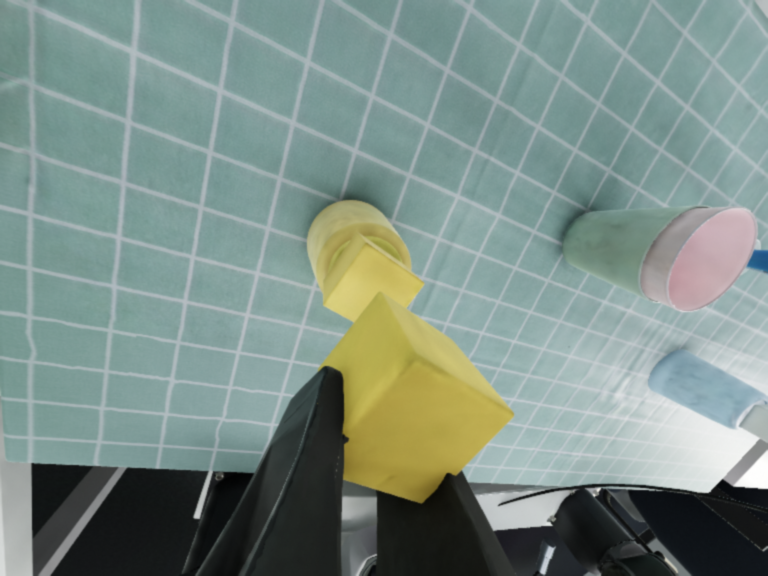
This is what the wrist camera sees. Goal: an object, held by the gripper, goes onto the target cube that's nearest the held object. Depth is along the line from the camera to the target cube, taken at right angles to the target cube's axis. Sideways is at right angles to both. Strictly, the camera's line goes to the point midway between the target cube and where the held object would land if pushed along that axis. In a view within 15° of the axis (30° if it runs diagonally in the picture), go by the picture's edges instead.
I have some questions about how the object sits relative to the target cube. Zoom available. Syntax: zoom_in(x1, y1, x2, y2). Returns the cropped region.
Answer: zoom_in(240, 190, 540, 490)
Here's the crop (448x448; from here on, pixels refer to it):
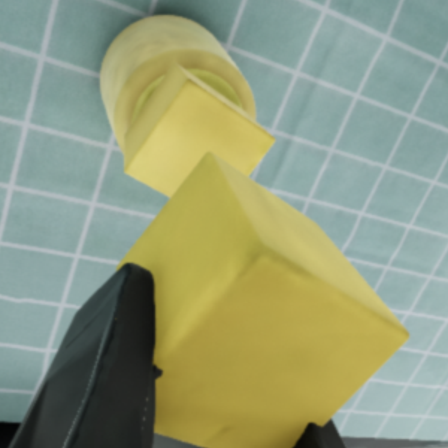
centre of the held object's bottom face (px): (220, 244)
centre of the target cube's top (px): (202, 155)
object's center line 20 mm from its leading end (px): (244, 306)
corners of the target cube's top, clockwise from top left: (188, 77), (278, 139), (214, 223), (122, 173)
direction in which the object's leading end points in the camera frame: [-0.21, -0.35, 0.91]
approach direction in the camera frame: [-0.21, -0.34, 0.92]
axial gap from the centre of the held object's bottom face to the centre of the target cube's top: 34 mm
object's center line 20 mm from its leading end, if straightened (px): (244, 305)
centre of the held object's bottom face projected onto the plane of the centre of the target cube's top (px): (195, 182)
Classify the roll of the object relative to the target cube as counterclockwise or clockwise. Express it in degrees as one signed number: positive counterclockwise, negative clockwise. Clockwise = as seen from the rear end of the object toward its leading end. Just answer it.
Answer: -2
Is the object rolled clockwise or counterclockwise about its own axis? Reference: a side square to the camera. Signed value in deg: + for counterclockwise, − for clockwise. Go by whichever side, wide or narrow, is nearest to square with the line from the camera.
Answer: 34
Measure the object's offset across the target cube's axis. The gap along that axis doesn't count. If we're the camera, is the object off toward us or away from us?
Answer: away from us
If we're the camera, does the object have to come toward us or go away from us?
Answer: toward us
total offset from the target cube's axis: 9 mm
